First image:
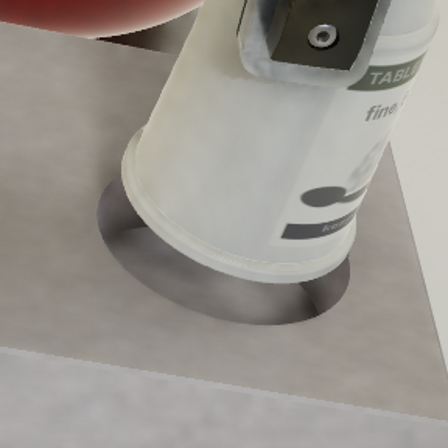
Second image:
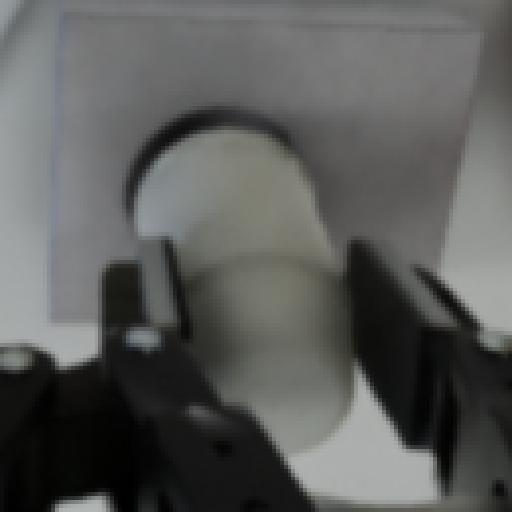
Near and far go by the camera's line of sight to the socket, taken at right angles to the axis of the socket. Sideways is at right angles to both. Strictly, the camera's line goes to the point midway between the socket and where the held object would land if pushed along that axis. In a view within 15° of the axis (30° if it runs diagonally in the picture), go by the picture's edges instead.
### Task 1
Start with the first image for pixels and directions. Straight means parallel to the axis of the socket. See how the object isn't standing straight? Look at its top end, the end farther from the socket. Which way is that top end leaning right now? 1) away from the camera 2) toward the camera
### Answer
2
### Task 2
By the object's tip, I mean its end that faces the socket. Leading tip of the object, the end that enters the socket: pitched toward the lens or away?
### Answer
Away
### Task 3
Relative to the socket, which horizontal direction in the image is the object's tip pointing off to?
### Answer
Left
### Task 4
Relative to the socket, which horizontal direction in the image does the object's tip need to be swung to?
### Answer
Right
